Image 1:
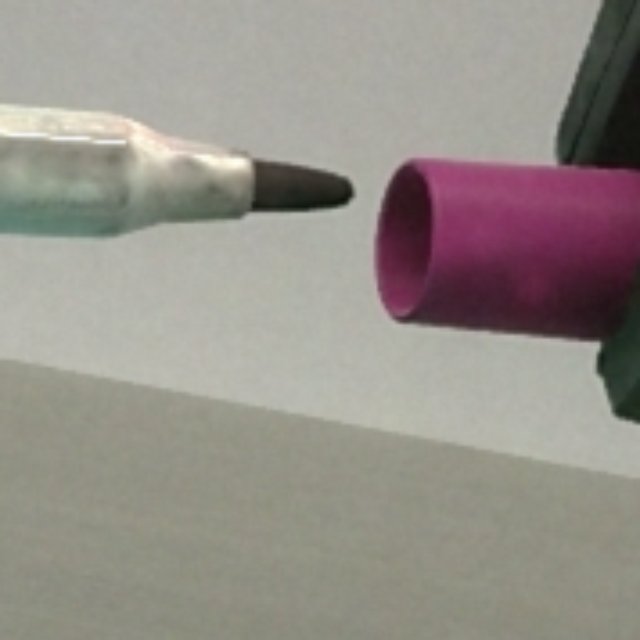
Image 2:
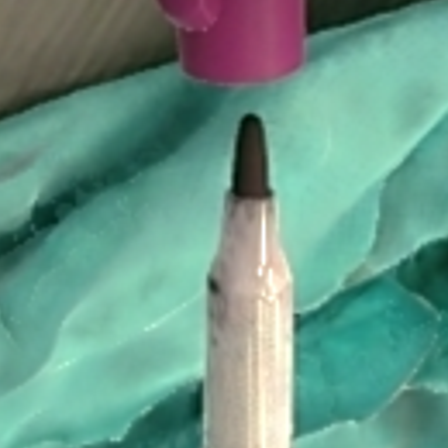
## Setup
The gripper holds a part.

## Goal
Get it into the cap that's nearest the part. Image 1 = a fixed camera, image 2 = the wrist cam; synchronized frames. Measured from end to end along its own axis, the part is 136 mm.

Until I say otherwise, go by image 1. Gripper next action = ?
Tilt the part's back end 3 degrees to the near side, pivoting on its leading end. Shift the part 2.8 mm toward the bottom of the picture. Then push it straight in.
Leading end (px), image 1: (353, 192)
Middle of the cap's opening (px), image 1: (404, 240)
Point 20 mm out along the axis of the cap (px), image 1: (112, 216)
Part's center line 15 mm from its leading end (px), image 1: (130, 178)
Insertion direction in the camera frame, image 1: [0.93, 0.08, 0.36]
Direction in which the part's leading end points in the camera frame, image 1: [0.95, 0.06, 0.31]
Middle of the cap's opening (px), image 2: (242, 65)
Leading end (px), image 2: (251, 113)
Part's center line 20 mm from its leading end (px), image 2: (248, 314)
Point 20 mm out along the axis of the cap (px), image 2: (252, 267)
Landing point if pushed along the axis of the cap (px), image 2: (249, 75)
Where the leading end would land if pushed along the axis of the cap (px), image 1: (403, 196)
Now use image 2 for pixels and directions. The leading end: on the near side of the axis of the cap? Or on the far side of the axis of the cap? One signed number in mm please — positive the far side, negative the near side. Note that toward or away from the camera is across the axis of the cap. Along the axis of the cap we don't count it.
-2.9
